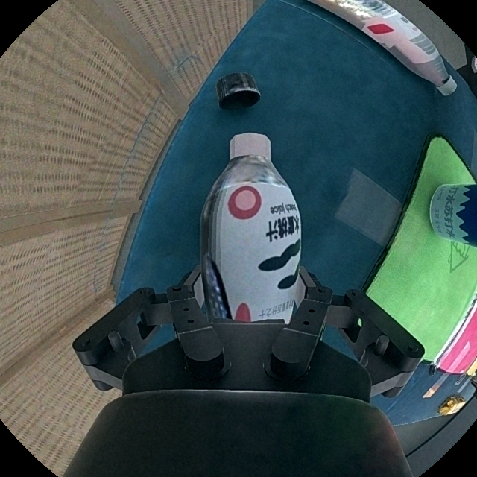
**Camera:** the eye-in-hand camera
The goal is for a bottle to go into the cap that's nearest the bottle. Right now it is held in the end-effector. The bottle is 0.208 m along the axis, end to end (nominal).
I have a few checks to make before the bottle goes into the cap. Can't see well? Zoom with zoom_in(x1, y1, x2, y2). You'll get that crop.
zoom_in(150, 50, 400, 300)
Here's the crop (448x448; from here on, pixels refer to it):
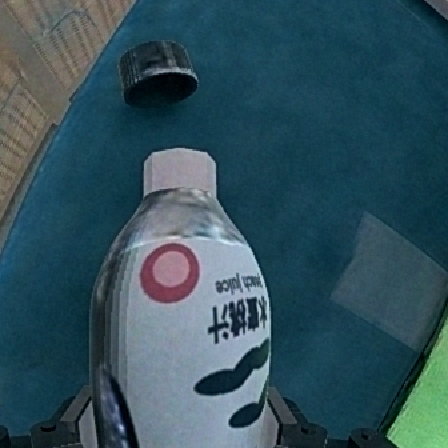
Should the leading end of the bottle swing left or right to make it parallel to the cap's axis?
left
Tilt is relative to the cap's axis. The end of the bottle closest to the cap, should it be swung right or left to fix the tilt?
It should be swung left.
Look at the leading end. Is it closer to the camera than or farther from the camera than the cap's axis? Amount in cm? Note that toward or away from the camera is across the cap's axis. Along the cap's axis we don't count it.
0.8 cm closer
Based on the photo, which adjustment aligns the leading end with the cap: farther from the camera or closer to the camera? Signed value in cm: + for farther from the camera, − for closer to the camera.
0.8
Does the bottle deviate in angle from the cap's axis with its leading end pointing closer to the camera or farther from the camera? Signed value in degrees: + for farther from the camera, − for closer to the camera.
6.6
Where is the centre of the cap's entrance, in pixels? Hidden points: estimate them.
(161,91)
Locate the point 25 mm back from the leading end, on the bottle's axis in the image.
(180,222)
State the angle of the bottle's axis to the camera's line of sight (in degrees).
67.3
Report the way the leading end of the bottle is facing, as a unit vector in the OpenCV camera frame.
[0.00, -1.00, -0.08]
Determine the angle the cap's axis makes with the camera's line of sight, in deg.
62.1
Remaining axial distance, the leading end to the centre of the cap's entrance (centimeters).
3.7 cm
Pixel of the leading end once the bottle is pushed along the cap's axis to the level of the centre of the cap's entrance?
(159,83)
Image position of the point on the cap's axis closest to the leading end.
(180,167)
